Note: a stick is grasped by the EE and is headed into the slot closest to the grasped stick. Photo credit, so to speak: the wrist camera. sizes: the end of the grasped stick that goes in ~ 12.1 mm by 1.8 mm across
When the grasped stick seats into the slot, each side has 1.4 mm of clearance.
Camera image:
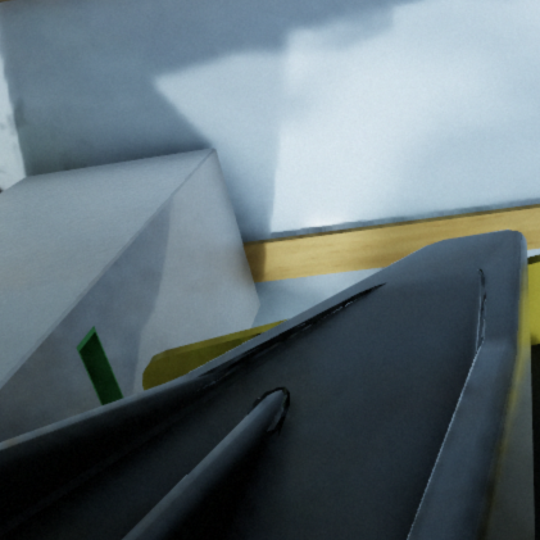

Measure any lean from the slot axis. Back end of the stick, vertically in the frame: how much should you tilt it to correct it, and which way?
7°, down

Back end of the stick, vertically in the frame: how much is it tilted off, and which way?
7°, up

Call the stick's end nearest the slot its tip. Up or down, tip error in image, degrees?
Down 7°

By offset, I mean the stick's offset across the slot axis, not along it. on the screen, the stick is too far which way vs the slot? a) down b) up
a

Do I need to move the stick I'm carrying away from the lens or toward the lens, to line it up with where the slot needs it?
I need to move it toward the lens.

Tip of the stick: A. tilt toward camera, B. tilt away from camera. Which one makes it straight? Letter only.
A

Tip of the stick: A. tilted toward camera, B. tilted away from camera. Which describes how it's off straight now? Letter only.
B
